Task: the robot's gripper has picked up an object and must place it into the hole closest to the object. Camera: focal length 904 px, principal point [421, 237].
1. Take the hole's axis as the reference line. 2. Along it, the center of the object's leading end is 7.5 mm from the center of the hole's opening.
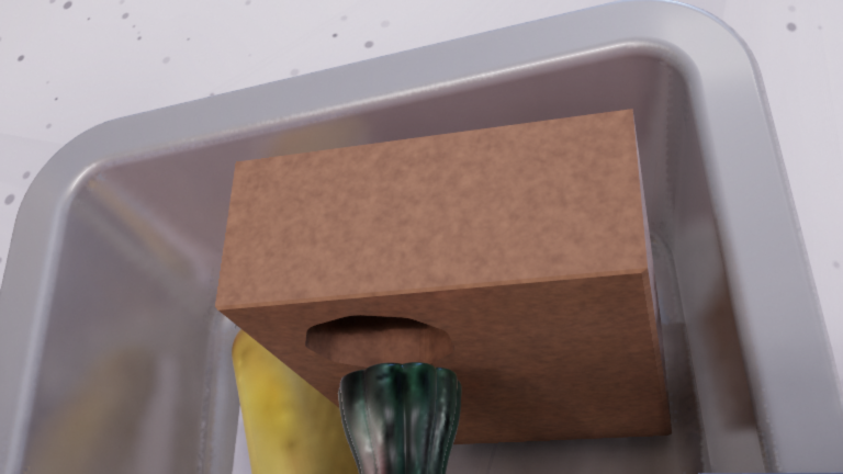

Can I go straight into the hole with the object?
No. Move the object 0.4 cm to the left and 0.3 cm away from the viewer. Then push it straight in.
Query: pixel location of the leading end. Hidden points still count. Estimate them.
[400, 378]
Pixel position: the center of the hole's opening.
[379, 343]
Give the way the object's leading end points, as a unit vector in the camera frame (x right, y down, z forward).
[0.02, -0.89, 0.46]
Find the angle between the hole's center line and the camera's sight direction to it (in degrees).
70°
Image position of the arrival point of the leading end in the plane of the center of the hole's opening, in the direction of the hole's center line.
[402, 340]
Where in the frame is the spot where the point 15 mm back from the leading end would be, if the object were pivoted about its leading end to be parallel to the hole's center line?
[397, 458]
